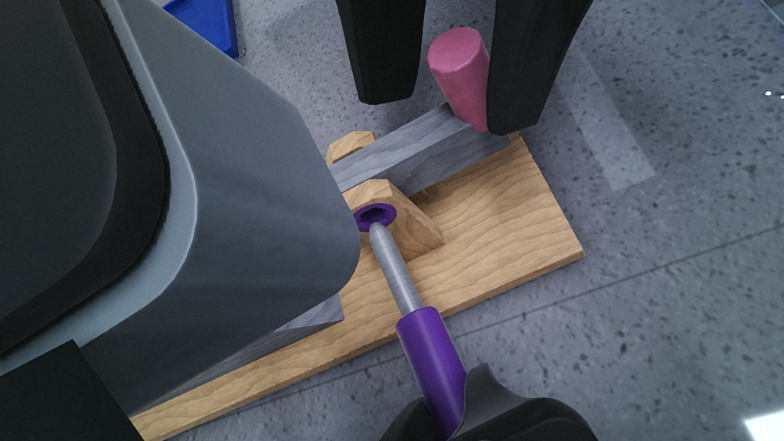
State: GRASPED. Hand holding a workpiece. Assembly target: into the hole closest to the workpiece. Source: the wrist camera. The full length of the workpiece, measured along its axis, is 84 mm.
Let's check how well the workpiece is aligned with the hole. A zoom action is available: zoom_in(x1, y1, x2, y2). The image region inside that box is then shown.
zoom_in(300, 190, 420, 310)
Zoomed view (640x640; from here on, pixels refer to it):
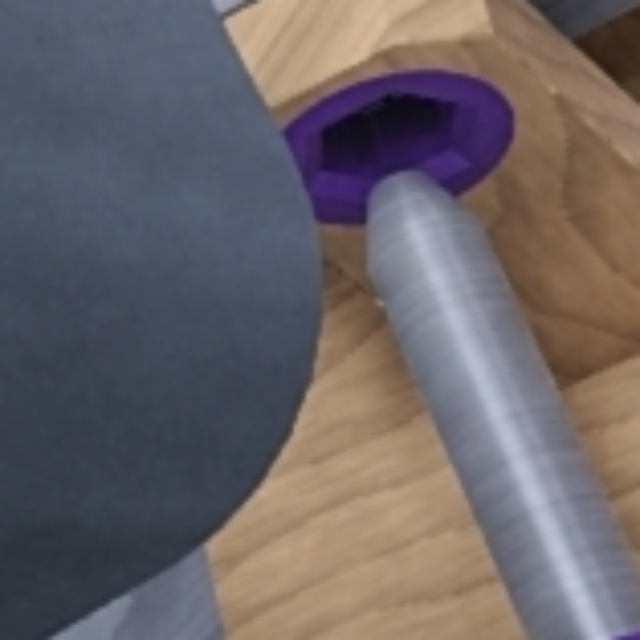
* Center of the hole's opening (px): (391, 147)
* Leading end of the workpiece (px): (397, 185)
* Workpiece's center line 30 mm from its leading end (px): (575, 585)
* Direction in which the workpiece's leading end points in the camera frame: [-0.38, -0.81, 0.46]
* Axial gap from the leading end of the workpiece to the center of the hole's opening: 3.0 mm
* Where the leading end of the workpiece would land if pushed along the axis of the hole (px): (386, 149)
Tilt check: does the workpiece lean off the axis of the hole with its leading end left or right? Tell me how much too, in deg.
Left, 7°
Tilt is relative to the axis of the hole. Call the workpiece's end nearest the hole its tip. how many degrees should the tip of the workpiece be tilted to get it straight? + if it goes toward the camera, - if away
-5°
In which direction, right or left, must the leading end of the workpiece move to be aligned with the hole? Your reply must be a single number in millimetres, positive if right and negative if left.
+0.3
